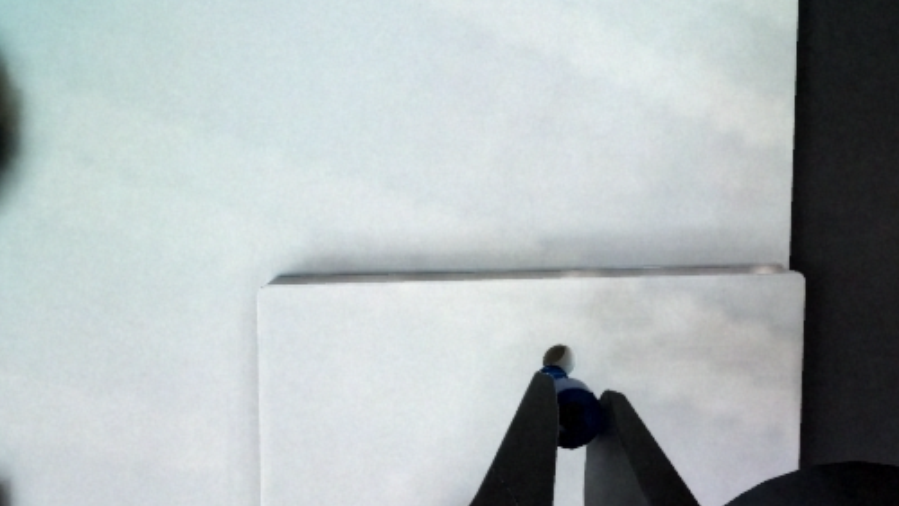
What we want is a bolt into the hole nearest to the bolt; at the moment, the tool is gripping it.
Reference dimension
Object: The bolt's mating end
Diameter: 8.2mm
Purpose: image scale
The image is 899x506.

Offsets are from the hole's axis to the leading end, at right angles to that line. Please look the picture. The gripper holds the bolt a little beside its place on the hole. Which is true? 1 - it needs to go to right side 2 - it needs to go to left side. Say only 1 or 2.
1
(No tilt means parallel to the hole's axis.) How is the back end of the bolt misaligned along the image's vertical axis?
Tilted up
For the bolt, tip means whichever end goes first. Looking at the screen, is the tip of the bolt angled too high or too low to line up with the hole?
Too low
